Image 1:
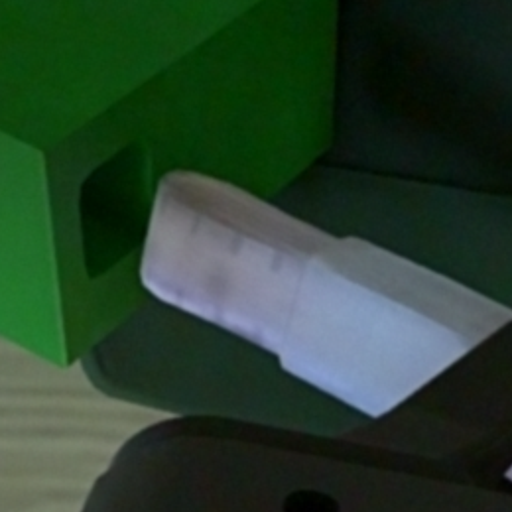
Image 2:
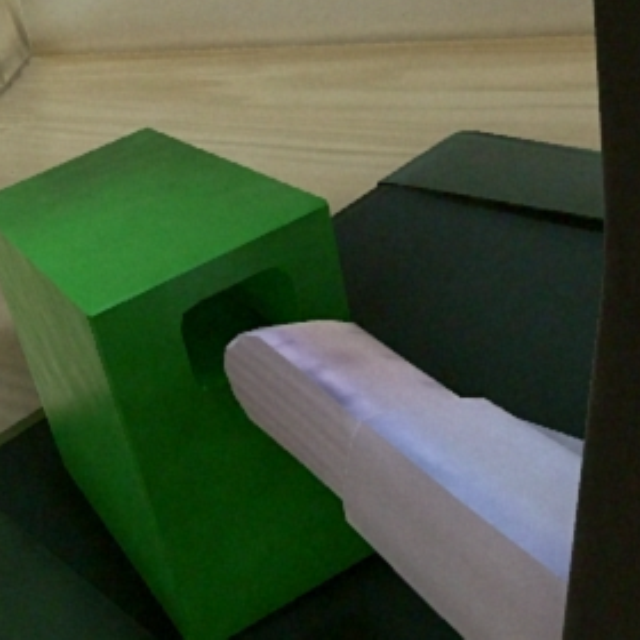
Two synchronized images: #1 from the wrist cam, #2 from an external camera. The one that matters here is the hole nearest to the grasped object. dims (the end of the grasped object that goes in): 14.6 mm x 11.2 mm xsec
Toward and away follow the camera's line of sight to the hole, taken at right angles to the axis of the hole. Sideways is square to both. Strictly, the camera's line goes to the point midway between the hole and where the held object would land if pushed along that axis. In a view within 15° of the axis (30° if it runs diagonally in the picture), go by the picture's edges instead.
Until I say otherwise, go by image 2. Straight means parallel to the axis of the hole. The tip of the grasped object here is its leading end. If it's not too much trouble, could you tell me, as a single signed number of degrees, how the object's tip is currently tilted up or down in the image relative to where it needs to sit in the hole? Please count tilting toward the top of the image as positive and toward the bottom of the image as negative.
+2°
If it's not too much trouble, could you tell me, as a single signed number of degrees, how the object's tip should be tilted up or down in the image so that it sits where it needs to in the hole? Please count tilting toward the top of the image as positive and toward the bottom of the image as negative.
-2°
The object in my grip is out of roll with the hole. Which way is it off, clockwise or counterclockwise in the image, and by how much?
Clockwise, by 19°.
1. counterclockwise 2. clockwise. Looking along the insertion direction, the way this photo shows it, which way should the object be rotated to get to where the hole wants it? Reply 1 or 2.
1
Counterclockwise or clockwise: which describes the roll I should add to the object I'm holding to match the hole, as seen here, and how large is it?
Counterclockwise, 19°.
